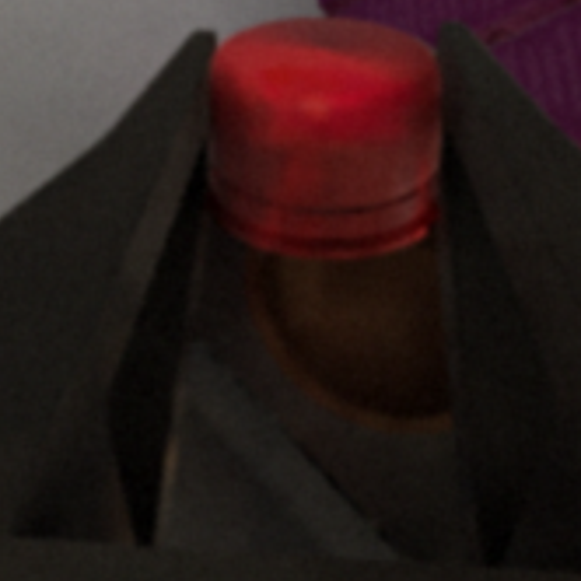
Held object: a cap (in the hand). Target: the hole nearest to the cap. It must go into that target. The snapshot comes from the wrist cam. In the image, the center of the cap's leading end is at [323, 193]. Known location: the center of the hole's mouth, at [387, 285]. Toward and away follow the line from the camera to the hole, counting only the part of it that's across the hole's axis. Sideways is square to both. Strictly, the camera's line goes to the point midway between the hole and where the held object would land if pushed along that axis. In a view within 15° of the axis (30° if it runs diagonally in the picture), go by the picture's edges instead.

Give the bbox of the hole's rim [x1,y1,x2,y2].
[259, 176, 513, 417]
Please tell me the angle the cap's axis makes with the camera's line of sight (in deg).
60°
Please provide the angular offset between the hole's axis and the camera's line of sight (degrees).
34°
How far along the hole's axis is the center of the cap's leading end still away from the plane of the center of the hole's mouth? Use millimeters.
17.2 mm
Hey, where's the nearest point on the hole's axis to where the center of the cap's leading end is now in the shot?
[422, 222]
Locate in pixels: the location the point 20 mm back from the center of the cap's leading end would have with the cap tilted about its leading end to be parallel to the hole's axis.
[361, 99]
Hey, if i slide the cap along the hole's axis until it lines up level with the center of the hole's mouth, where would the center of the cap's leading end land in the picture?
[296, 258]
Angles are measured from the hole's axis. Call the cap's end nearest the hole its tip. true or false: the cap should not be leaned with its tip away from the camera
false
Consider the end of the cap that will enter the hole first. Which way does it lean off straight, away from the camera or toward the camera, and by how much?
Toward the camera, 20°
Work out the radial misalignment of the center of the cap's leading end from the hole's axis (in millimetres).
14.1 mm
